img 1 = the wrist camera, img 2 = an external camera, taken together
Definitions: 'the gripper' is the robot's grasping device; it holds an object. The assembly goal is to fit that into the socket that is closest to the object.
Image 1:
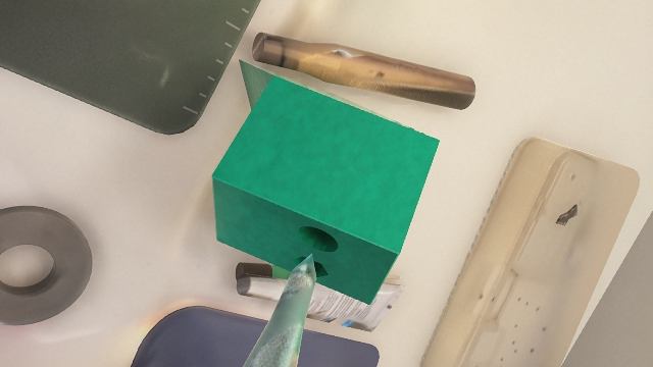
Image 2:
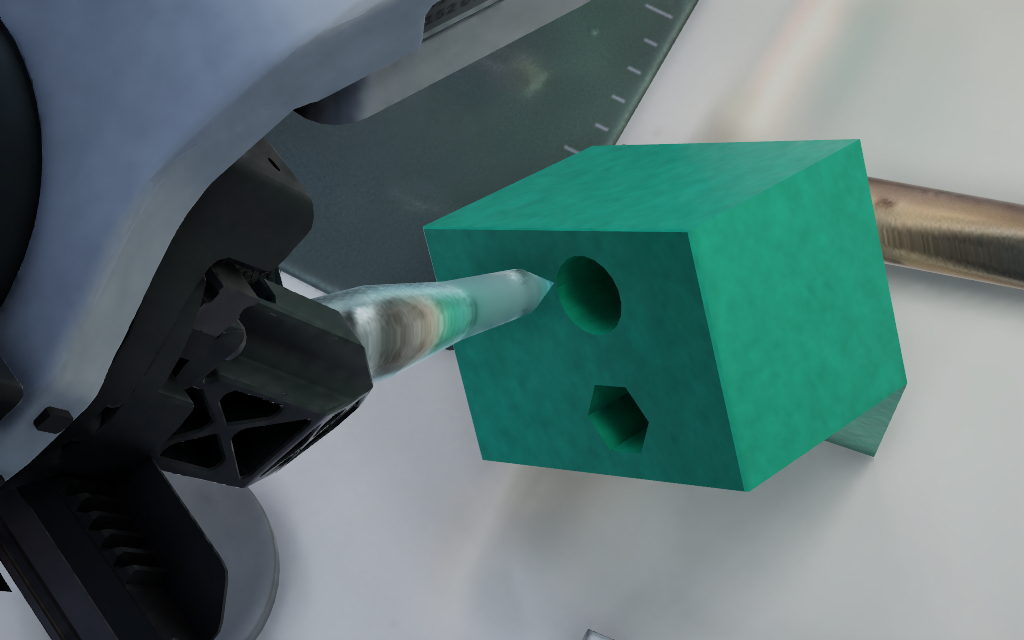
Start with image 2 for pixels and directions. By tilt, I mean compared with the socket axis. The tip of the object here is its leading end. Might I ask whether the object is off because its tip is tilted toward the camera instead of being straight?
No

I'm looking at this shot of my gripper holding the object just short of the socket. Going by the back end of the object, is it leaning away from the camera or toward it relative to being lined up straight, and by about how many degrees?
Toward the camera, 8°

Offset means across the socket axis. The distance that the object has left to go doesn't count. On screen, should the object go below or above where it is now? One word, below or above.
below

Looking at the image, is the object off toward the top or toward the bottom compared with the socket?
It's off toward the top of the image.

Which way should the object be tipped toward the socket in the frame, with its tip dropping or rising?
rising

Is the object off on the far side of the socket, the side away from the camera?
No

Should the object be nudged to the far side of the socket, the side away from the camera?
Yes

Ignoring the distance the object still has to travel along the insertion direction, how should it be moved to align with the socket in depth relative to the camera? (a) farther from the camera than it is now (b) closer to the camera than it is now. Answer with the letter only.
a
